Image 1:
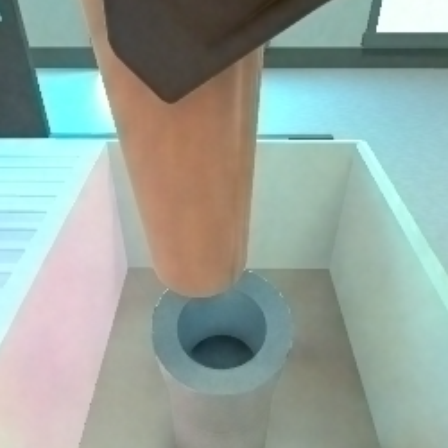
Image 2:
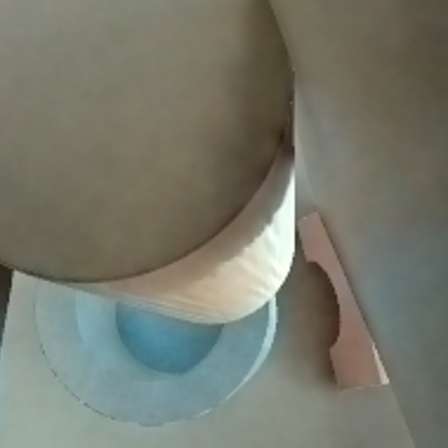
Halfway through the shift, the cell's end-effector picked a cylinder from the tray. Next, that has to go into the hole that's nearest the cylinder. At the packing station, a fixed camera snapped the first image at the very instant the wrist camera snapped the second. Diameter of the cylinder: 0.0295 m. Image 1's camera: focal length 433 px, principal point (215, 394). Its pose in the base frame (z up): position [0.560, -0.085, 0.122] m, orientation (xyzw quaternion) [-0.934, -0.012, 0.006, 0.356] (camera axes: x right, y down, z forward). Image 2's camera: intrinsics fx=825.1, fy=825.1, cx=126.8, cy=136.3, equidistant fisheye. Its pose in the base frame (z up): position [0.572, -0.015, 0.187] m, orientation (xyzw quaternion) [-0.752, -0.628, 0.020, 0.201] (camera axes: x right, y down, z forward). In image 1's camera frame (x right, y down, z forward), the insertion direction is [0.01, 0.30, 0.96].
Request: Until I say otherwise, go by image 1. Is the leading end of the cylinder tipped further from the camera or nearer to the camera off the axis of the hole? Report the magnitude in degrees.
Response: 0 degrees

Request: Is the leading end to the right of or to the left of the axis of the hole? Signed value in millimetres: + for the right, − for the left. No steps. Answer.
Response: -6

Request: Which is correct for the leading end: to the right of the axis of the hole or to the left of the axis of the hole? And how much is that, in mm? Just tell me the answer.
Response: Left, 6 mm

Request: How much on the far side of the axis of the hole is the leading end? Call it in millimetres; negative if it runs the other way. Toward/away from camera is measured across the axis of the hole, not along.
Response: 16
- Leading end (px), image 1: (199, 255)
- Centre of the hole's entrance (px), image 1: (221, 327)
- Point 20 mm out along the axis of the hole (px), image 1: (221, 297)
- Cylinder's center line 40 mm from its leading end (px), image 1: (189, 148)
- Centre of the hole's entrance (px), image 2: (149, 305)
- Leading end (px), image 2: (211, 241)
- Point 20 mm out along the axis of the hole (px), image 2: (130, 300)
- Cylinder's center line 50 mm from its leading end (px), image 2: (170, 187)
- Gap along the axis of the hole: 17 mm
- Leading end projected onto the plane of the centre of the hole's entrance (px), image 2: (219, 251)
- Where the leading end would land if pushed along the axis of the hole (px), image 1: (201, 285)

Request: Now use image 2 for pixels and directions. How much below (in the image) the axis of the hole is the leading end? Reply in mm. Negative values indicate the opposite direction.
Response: -10

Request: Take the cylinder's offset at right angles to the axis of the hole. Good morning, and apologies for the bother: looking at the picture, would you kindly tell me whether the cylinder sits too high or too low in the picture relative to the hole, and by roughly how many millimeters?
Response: Too high, by 10 mm

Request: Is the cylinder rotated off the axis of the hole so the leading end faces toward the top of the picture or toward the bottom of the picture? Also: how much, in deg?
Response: Down, 1 degree

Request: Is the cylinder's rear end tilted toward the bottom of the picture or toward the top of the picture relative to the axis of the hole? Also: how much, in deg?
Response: Up, 1 degree
